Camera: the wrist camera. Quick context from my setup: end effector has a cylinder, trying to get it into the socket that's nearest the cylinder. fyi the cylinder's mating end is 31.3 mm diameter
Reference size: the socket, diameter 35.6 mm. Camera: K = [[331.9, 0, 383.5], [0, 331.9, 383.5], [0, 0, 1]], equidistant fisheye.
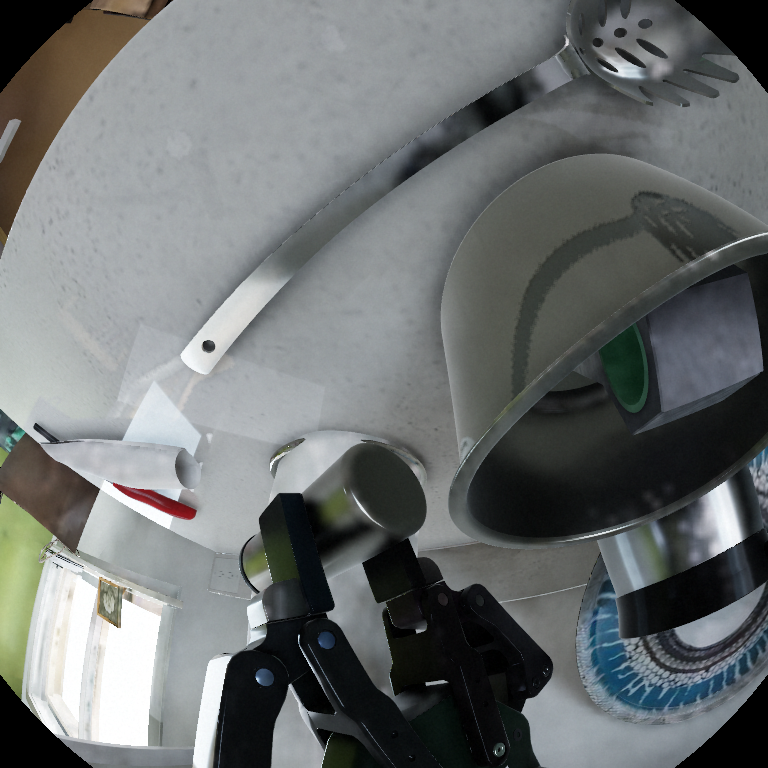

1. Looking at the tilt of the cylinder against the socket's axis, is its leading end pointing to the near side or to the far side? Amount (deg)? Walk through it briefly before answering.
If it were straight, the cylinder would be seen about 111° from end-on
It's seen about 126° from end-on
Its back end leans 126 - 111 = 15° to the far side, so its leading end points to the near side
Final answer: Near side, 15 degrees
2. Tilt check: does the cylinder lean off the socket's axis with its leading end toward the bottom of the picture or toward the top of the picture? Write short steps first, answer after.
Leading end at (390,485)
30 mm back along its center line: (333,526)
If it were straight, that would be at (304,497)
The difference has a component of 36.0 px toward the bottom of the picture
At about 2.94 px/mm, that's 36.0 / 2.94 = 12.2 mm
Its back end leans asin(12.2 / 30) = 24° that way, so its leading end points toward the top of the picture
Final answer: Up
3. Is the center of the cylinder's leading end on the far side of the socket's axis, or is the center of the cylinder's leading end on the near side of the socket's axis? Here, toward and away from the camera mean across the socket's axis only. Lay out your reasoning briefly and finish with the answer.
Leading end at (390,485), socket at (618,351)
Gap along the axis ≈ 78.5 mm
Pushed straight in, it lands at (658,415)
Its miss has a component of 22.9 px to the near side
Scale that way ≈ 1.28 px/mm
Offset = 22.9 / 1.28 = 17.9 mm
Final answer: Near side
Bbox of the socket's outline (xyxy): [596, 297, 644, 405]
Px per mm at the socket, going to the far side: 1.1
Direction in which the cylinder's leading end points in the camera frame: [0.63, -0.65, -0.43]
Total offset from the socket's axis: 27.9 mm
